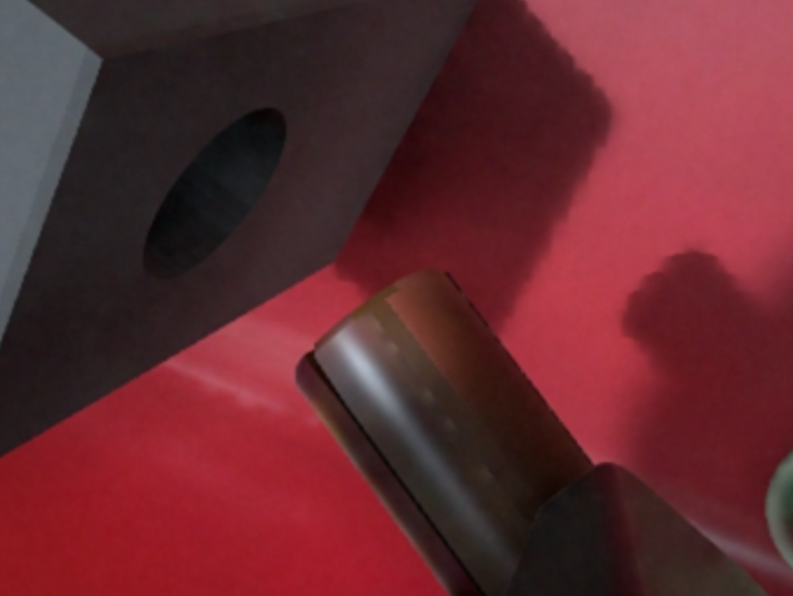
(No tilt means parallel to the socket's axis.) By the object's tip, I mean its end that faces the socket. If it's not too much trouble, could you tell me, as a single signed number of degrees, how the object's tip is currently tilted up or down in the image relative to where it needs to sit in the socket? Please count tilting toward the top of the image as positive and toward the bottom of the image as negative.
+15°
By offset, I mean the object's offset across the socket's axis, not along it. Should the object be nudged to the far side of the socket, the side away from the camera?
Yes
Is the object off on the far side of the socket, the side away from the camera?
No
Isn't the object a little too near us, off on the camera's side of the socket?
Yes
